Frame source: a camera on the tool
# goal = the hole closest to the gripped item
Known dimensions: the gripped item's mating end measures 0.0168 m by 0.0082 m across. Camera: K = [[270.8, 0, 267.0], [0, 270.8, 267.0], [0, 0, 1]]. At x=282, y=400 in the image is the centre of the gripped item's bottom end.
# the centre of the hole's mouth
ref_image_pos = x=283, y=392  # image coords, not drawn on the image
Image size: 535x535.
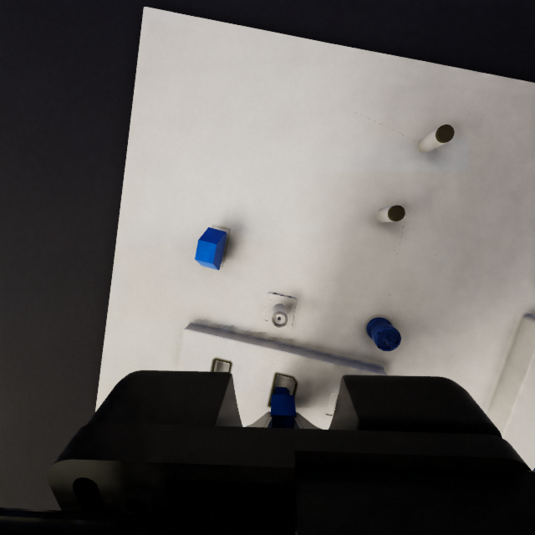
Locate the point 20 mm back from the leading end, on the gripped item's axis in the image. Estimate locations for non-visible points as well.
x=282, y=426
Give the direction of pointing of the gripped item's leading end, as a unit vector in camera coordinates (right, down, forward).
[0.04, -0.16, 0.99]
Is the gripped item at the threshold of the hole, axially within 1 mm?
Yes
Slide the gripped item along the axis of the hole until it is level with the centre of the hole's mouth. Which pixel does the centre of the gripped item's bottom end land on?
x=282, y=400
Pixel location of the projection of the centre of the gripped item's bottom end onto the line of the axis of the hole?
x=283, y=392
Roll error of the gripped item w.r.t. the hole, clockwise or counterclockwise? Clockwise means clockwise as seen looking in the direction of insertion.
Counterclockwise
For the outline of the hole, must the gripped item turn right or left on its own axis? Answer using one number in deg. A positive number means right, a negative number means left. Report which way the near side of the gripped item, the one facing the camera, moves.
11
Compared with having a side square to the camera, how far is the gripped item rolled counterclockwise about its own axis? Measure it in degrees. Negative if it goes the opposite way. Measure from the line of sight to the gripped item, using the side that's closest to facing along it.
-1
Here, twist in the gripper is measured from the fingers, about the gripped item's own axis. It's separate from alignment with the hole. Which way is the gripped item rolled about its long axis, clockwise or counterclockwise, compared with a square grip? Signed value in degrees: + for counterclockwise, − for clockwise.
0
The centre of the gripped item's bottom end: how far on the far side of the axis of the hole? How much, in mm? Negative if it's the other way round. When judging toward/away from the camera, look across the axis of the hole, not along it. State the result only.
4.7
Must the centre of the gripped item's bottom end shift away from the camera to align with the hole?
No
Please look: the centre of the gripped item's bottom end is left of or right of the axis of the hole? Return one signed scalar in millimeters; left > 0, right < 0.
0.3
